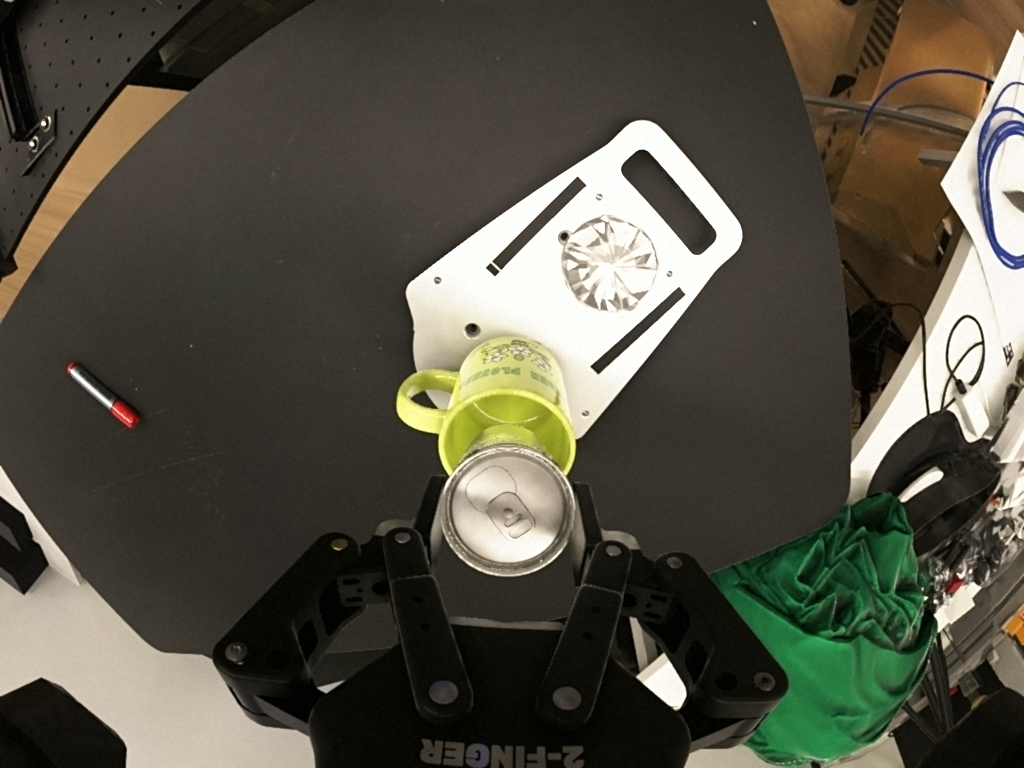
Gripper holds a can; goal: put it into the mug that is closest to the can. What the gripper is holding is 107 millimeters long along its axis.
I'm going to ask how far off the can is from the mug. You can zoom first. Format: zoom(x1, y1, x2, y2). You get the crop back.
zoom(230, 270, 690, 730)
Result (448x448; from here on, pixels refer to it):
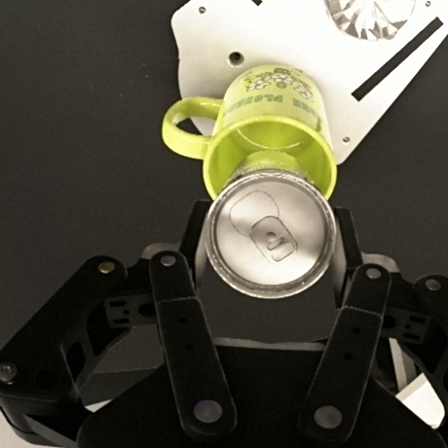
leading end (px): (269, 190)
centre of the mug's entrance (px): (269, 176)
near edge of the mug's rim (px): (272, 121)
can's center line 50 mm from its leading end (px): (270, 206)
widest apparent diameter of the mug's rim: 123 px
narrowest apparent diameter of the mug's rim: 102 px
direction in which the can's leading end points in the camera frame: [-0.01, 0.00, 1.00]
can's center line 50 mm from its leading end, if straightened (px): (266, 245)
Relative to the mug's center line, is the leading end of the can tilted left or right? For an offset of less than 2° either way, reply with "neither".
neither
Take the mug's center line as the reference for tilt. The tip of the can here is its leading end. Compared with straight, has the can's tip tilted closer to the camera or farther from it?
Farther from the camera.
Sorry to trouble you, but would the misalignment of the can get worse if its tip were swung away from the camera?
Yes
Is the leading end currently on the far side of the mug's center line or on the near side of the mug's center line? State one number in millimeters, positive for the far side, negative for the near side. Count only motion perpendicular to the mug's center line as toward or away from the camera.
0.2
